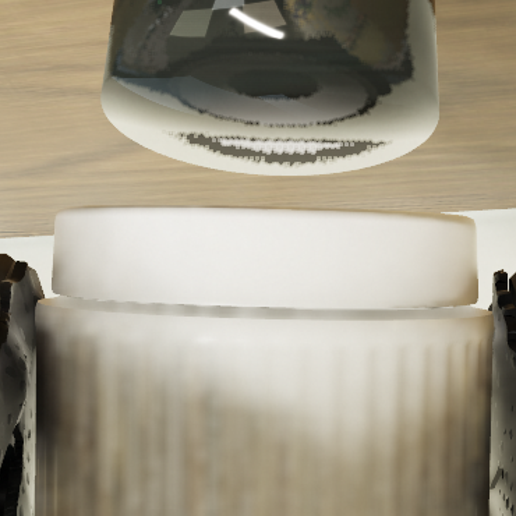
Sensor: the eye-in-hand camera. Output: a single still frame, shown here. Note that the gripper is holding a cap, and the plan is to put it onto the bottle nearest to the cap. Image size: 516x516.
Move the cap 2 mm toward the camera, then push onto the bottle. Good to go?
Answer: No. Tilt the cap's back end 17 deg toward the camera, pivoting on its leading end. Then make that move, and guide it straight on.
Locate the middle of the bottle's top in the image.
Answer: x=268, y=115
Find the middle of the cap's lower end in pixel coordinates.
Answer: x=264, y=212
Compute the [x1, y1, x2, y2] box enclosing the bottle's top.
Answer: [99, 36, 440, 175]
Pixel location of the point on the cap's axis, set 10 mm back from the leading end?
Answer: x=262, y=363
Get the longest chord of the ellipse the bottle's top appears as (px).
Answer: 342
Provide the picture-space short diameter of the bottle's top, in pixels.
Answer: 137
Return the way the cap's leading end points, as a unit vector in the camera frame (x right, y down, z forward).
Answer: [0.02, -0.97, 0.24]
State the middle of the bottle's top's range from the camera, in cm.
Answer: 7.8 cm
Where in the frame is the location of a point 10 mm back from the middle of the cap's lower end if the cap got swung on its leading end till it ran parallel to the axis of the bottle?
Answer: x=257, y=361
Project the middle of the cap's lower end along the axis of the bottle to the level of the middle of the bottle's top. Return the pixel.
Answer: x=269, y=125
